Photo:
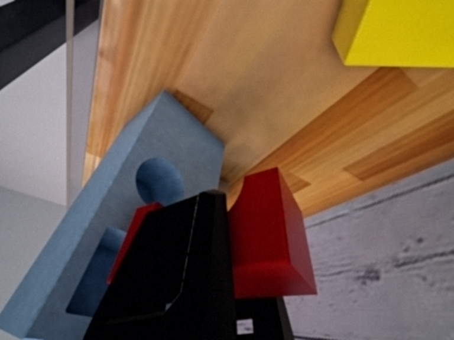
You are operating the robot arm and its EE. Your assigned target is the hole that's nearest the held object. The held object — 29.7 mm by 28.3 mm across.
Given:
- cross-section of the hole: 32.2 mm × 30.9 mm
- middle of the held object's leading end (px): (151, 254)
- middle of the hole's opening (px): (127, 275)
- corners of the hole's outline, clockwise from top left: (108, 224), (168, 250), (146, 326), (63, 312)
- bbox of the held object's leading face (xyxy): [105, 207, 180, 302]
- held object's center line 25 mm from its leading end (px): (201, 246)
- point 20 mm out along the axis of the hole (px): (155, 272)
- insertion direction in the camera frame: [-0.76, 0.33, 0.56]
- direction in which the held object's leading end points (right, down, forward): [-0.88, 0.28, 0.39]
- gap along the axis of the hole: 10.8 mm
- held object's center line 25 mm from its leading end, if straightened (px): (191, 246)
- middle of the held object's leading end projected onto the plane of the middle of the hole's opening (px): (137, 257)
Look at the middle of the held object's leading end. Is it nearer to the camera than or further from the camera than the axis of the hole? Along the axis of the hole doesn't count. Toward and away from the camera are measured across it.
further
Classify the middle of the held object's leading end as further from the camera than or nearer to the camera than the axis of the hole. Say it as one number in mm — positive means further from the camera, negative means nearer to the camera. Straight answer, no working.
4.3
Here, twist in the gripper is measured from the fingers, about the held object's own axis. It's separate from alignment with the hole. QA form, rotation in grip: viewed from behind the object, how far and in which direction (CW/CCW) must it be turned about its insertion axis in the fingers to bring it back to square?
2° CCW
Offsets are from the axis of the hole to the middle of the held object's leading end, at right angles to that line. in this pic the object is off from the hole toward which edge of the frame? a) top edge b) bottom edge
a
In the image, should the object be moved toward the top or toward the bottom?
Bottom
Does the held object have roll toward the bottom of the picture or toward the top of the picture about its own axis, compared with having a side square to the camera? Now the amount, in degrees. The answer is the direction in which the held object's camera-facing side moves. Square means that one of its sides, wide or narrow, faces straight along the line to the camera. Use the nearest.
up, 27 degrees
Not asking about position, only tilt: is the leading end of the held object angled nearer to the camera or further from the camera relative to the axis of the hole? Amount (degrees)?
nearer, 12 degrees
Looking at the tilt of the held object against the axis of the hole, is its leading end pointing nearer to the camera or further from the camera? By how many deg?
nearer, 12 degrees
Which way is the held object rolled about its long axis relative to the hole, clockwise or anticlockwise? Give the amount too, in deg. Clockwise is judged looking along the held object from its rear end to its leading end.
clockwise, 1 degree
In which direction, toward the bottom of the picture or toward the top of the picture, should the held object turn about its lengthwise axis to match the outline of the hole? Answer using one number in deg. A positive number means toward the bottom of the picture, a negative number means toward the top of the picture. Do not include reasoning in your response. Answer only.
1
